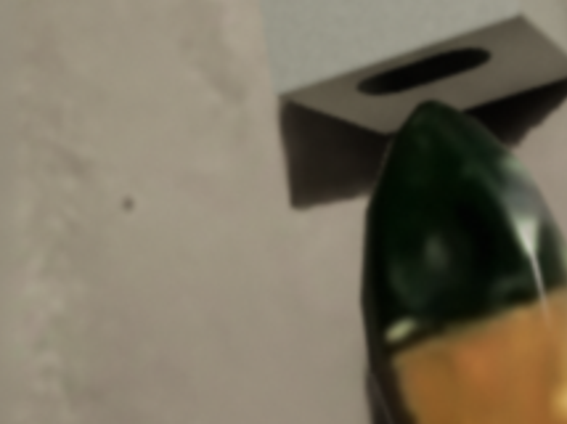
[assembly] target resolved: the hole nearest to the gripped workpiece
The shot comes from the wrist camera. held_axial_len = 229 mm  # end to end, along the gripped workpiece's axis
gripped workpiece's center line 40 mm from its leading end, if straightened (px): [480, 341]
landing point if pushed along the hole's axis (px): [420, 68]
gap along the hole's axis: 6.6 mm
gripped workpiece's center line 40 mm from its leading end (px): [478, 341]
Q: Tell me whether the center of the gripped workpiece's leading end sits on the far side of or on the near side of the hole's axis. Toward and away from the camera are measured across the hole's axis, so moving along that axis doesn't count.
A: near side
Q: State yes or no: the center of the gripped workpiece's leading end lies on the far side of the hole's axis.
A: no
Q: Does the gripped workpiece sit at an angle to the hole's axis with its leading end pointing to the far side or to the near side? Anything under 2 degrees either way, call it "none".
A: none
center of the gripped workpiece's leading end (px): [428, 103]
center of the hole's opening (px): [423, 72]
